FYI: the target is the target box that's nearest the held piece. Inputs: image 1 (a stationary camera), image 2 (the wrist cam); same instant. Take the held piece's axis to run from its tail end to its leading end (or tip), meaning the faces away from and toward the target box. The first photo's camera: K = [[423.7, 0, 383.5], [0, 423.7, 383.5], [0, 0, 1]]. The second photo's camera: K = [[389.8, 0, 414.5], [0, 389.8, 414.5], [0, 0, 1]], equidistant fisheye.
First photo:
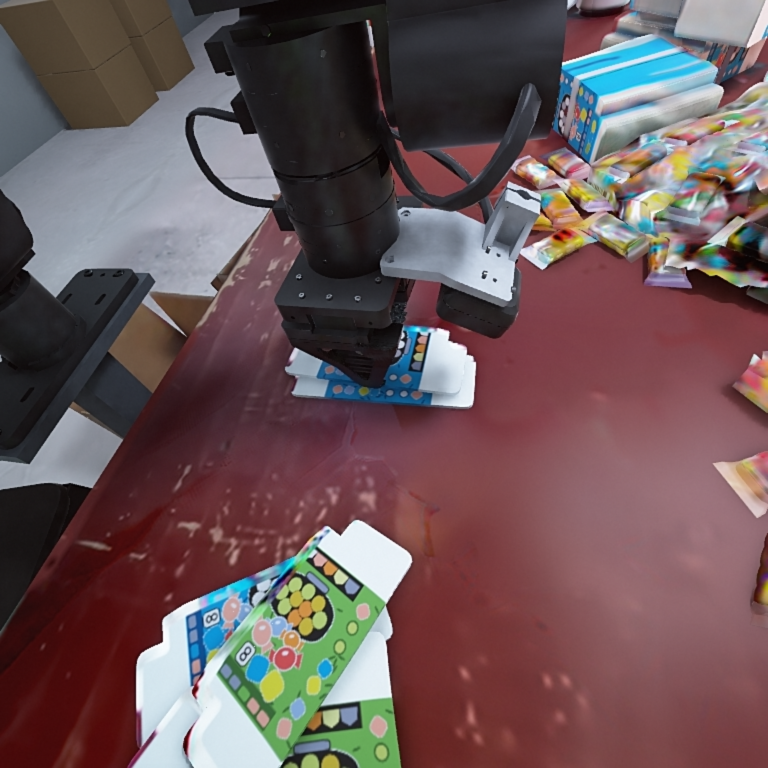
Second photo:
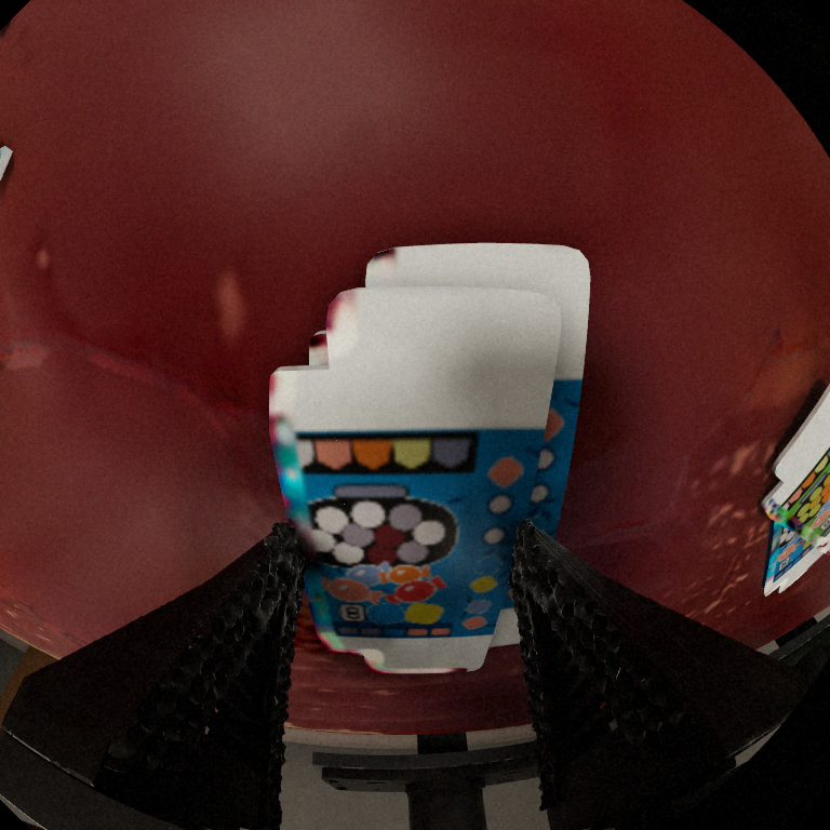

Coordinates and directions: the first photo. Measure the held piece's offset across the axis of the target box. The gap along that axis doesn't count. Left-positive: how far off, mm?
2 mm

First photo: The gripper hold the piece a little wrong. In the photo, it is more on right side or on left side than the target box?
Left side

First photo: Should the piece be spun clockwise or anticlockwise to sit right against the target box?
anticlockwise

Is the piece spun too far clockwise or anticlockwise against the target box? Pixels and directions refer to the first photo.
clockwise

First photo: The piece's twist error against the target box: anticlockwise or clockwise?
The twist error is clockwise.

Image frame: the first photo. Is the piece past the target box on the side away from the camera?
Yes

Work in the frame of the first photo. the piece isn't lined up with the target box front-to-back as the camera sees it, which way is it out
back, away from the camera

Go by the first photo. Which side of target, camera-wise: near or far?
Far.
